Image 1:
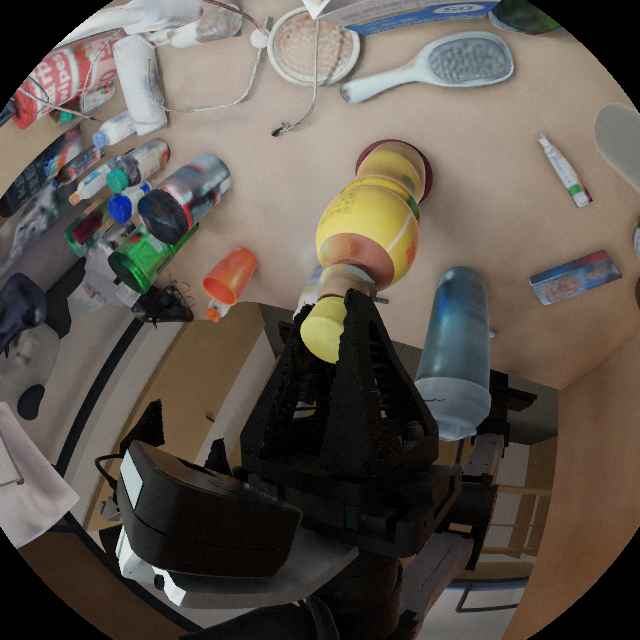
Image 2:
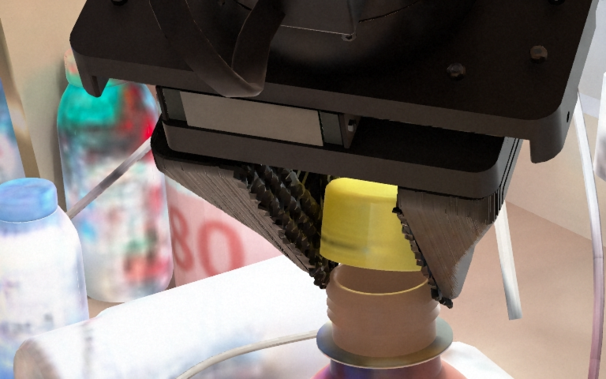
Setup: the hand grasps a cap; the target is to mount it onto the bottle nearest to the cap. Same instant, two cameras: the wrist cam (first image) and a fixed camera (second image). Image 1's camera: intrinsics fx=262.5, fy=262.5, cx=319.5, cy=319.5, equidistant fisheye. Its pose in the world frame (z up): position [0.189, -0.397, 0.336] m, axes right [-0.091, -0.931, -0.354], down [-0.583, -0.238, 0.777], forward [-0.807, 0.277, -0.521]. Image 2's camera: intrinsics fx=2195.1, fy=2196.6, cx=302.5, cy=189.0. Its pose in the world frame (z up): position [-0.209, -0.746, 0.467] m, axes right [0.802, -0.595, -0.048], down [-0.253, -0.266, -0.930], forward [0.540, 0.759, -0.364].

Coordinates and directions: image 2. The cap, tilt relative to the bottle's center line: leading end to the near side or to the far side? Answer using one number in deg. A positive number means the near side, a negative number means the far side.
+12
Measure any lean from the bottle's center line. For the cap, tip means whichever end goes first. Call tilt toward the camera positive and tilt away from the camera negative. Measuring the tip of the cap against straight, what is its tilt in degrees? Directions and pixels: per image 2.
+12°
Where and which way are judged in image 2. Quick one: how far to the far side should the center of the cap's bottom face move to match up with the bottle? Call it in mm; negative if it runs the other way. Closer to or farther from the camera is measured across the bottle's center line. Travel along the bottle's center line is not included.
+3.4
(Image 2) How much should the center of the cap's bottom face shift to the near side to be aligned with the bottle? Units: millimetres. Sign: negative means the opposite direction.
-3.4
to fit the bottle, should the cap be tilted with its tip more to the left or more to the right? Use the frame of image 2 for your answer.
right
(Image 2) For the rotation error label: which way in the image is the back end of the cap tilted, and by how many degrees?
Right, 7°
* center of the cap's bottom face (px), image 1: [340, 321]
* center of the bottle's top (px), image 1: [338, 309]
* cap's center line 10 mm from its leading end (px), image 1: [332, 333]
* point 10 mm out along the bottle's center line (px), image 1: [332, 324]
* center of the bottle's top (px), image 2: [382, 274]
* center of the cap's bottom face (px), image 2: [383, 257]
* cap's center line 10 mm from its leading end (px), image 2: [386, 215]
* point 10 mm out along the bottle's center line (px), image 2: [380, 235]
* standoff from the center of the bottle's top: 5.9 mm
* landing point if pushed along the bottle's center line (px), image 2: [384, 280]
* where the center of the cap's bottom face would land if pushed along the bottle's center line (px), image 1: [344, 312]
